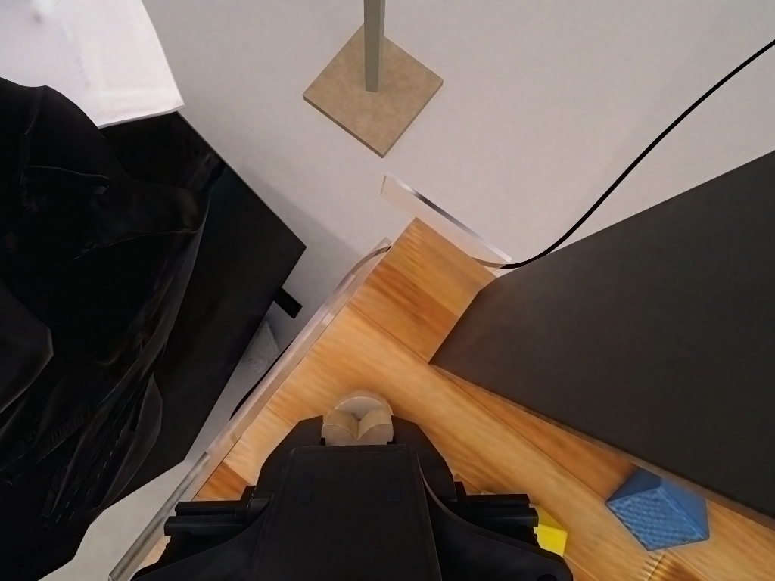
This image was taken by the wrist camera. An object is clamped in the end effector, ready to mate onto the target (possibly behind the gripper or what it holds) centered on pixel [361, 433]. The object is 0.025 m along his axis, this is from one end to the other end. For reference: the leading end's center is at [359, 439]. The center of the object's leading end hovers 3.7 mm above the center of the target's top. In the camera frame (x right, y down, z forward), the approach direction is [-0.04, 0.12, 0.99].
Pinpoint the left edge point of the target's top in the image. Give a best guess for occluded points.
[324, 433]
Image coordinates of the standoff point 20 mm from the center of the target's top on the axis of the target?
[359, 444]
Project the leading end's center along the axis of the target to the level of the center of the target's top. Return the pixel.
[359, 437]
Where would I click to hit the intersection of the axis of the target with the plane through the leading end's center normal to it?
[360, 435]
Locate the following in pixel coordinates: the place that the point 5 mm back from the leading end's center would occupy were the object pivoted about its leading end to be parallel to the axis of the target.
[359, 442]
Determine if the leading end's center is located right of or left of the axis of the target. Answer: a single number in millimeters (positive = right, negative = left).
-1
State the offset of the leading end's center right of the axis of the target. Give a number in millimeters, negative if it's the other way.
-1
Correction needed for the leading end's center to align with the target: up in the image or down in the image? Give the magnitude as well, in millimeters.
Up, 2 mm
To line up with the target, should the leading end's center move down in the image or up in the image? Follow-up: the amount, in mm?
Up, 2 mm
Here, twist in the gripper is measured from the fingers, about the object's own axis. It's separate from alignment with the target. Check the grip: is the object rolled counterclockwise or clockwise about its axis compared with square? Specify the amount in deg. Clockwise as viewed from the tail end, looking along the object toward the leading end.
Counterclockwise, 1 degree
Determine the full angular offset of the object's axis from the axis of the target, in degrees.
4 degrees
